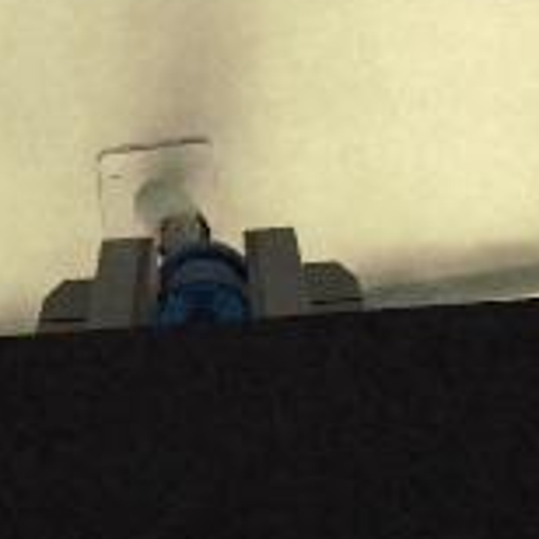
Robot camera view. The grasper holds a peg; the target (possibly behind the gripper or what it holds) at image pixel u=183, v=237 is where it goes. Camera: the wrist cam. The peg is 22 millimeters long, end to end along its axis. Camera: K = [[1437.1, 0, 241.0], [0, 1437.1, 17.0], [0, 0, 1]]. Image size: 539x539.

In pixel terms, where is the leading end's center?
[204, 286]
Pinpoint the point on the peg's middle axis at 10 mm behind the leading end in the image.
[204, 314]
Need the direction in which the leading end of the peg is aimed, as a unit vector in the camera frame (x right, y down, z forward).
[-0.02, -0.19, 0.98]
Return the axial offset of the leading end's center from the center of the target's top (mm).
3.1
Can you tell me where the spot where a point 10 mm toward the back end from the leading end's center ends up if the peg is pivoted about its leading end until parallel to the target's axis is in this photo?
[221, 312]
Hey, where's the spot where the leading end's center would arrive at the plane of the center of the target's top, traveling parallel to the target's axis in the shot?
[199, 278]
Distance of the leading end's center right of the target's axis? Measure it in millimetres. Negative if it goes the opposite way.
2.3
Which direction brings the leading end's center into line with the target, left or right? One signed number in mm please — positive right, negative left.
-2.3
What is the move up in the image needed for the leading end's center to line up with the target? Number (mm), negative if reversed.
6.2
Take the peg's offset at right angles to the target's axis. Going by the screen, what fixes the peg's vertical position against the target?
Bring it higher
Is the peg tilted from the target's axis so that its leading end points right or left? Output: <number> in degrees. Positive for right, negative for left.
13
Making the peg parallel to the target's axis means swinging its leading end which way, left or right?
left
